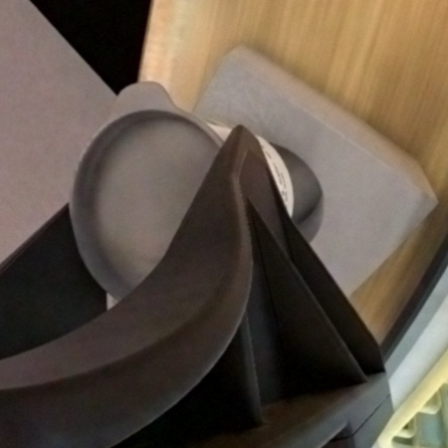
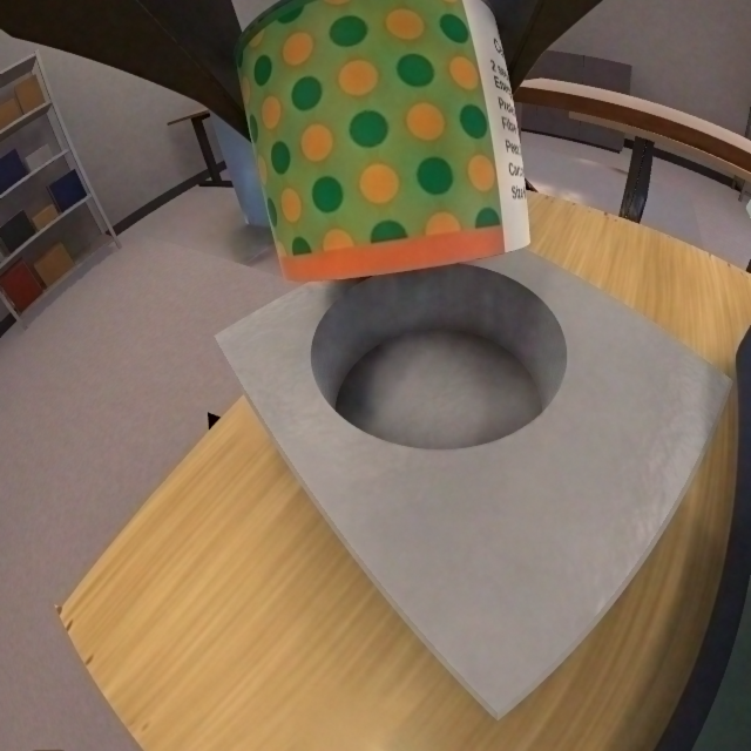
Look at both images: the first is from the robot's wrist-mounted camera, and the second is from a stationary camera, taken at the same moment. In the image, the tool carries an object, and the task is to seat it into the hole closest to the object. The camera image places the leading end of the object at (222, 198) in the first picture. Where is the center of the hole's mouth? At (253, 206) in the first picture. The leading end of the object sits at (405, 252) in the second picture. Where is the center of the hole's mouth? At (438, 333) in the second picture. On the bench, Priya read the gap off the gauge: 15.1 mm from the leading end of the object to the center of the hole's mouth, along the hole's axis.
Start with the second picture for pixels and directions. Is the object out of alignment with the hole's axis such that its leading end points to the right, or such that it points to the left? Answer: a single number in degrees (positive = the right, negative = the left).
5
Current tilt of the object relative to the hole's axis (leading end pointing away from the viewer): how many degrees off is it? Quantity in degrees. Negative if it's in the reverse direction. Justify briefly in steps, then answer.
If it were straight, the object would be seen about 59° from end-on
It's seen about 84° from end-on
Its tail end leans 84 - 59 = 25° away from the viewer, so its leading end points toward the viewer
So: -25
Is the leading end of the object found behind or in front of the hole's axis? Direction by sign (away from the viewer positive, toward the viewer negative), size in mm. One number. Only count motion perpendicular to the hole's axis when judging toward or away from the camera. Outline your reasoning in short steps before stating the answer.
The second picture: leading end at (405, 252), hole at (438, 333)
The first picture: leading end at (222, 198), hole at (253, 206)
Let g be the gap along the axis, d the offset away from the second picture's camera, and s the offset to the right in the second picture
s ≈ -6.9 mm
In the second picture it looks 20.1 mm out along the axis: 0.72 g + 0.69 d + 0.04 s = 20.1
In the first picture it looks 0.7 mm out along the axis: 0.5 g - 0.73 d - 0.47 s = 0.7
Solving: g = 15.1 mm, d = 13.8 mm
So: 13.8
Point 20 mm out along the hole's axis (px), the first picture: (246, 229)
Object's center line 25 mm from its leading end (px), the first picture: (194, 203)
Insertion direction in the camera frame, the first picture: [0.19, -0.42, 0.89]
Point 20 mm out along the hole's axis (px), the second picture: (437, 264)
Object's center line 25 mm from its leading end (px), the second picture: (388, 153)
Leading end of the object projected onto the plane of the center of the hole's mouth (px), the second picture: (410, 299)
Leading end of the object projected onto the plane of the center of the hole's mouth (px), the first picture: (229, 183)
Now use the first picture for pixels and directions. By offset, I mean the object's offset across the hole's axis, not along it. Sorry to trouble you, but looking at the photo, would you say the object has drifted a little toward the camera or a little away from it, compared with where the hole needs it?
toward
